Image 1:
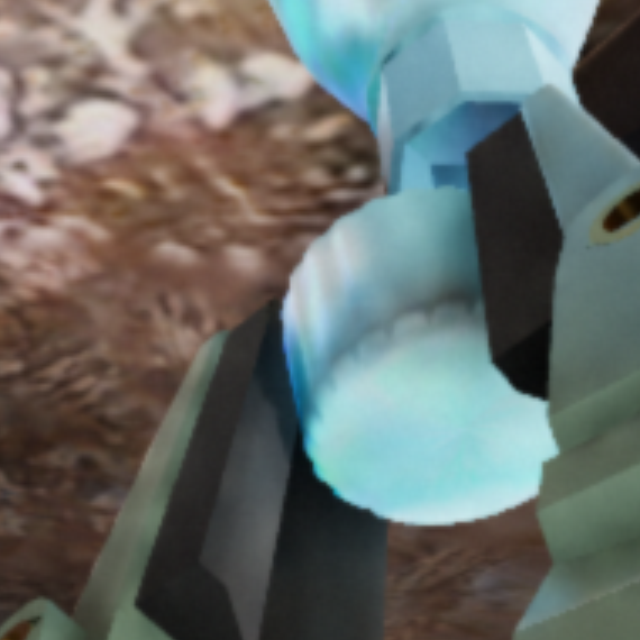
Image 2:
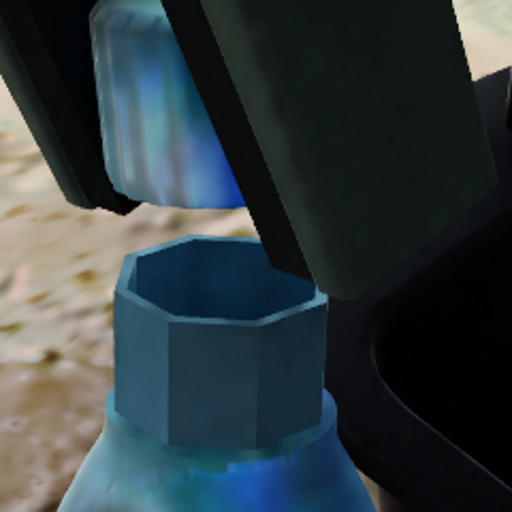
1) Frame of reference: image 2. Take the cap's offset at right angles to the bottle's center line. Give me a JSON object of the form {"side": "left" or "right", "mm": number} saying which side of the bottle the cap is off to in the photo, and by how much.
{"side": "right", "mm": 3}
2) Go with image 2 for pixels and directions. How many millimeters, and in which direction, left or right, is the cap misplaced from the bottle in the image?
3 mm, right
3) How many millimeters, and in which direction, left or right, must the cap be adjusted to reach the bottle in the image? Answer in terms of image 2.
3 mm, left
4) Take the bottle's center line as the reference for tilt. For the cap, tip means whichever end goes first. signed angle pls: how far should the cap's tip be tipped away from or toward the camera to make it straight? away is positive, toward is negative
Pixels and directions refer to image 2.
+5°
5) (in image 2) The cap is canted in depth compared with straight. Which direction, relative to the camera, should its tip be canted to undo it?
Away from the camera
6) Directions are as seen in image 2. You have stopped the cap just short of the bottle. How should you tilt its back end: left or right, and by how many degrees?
Right, 7°
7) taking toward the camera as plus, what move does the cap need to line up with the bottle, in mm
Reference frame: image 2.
-10 mm
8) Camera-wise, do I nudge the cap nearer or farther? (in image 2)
farther
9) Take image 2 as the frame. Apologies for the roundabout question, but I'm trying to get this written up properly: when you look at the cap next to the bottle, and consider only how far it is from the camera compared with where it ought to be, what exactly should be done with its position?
Move it farther from the camera
